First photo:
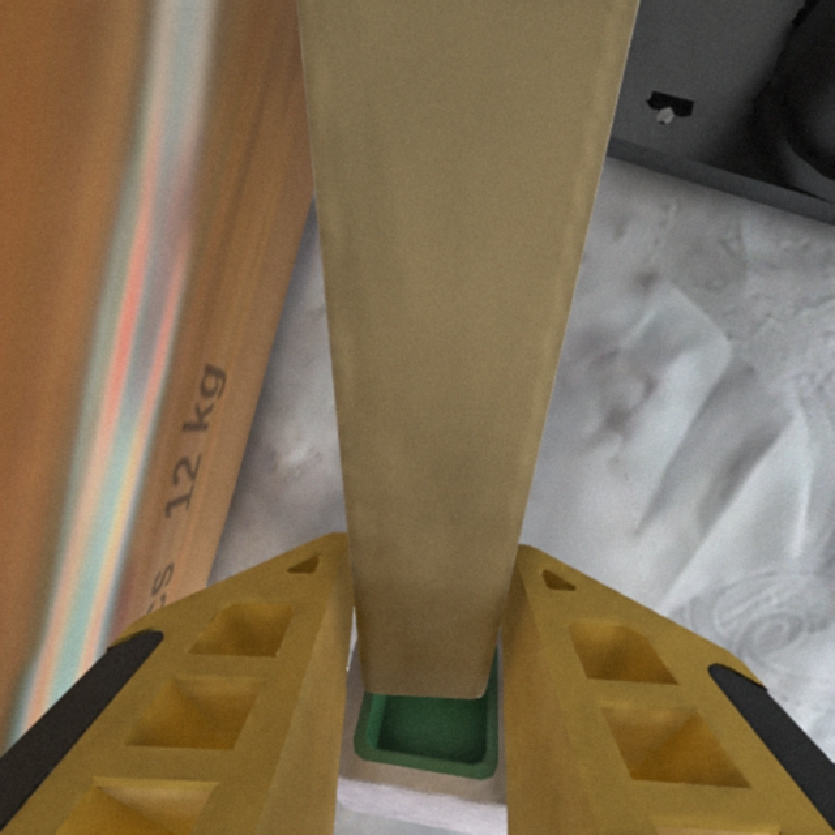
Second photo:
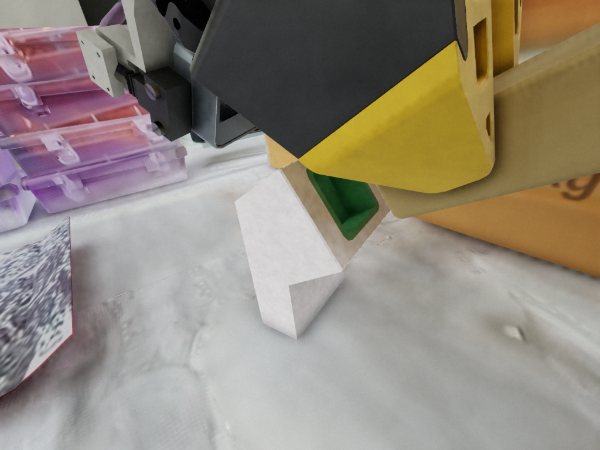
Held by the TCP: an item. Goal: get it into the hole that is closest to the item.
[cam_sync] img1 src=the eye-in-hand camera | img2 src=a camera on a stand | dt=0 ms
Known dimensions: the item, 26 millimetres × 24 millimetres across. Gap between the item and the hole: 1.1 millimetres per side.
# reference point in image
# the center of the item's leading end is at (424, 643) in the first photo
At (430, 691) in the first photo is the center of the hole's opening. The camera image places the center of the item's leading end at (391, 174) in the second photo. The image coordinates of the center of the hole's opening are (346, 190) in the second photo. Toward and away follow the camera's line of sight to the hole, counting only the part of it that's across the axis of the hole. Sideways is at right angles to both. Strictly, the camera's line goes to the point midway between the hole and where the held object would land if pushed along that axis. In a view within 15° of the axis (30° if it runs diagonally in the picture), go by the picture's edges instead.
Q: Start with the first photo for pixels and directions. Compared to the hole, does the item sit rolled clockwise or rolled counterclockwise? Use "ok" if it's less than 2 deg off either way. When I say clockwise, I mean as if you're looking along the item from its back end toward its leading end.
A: counterclockwise

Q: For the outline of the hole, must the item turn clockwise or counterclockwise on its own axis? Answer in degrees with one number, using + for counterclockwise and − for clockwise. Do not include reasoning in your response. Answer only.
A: -7.2

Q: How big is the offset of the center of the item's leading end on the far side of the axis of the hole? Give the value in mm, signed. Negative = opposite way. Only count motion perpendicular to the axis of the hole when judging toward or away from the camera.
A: +2.2

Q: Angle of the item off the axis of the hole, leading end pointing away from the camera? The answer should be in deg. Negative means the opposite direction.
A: -1.4

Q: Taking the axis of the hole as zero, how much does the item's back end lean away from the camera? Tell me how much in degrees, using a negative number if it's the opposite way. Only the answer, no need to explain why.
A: +1.4
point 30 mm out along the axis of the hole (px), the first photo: (417, 627)
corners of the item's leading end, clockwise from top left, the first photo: (377, 596), (474, 601), (483, 703), (363, 696)
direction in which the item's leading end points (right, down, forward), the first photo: [-0.02, 0.85, 0.52]
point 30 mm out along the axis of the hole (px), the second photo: (419, 153)
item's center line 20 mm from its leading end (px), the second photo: (450, 152)
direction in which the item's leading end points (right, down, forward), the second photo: [-0.61, 0.19, 0.77]
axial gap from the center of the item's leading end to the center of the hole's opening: 18.6 mm
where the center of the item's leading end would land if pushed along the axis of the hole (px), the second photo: (349, 195)
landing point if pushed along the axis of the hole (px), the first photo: (431, 681)
